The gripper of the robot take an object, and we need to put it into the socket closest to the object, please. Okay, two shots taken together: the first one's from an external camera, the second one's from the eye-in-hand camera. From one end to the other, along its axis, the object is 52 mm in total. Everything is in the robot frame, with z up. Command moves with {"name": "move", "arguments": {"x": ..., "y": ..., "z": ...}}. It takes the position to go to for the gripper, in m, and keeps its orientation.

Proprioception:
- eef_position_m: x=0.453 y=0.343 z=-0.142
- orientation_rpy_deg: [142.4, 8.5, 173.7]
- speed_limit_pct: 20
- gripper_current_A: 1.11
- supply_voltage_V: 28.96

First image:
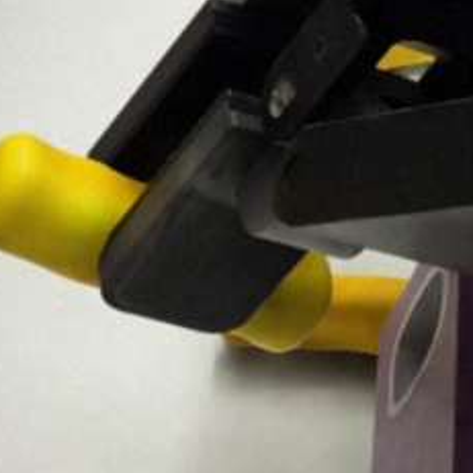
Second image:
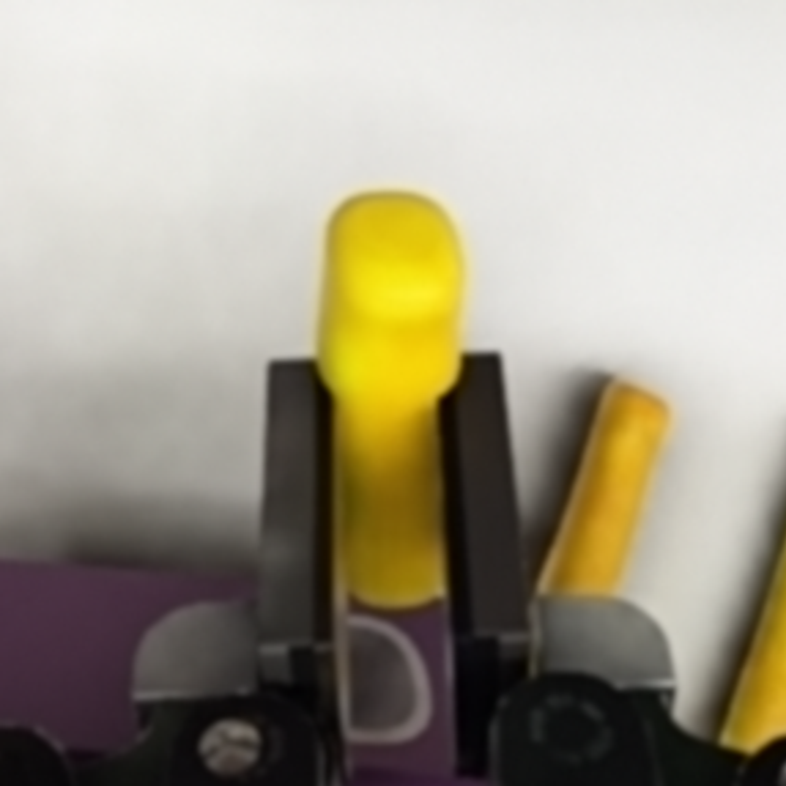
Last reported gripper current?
1.11 A
